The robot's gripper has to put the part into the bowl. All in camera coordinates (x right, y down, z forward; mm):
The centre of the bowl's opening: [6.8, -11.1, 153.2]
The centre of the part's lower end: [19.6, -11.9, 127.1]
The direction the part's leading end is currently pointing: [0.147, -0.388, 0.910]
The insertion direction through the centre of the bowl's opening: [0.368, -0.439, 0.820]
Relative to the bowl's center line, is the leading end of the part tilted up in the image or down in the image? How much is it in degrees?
5° down
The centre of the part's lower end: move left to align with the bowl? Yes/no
yes
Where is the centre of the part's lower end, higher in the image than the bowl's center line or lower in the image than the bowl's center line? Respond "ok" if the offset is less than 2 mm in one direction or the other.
higher
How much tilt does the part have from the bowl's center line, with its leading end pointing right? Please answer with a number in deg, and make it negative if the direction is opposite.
-13
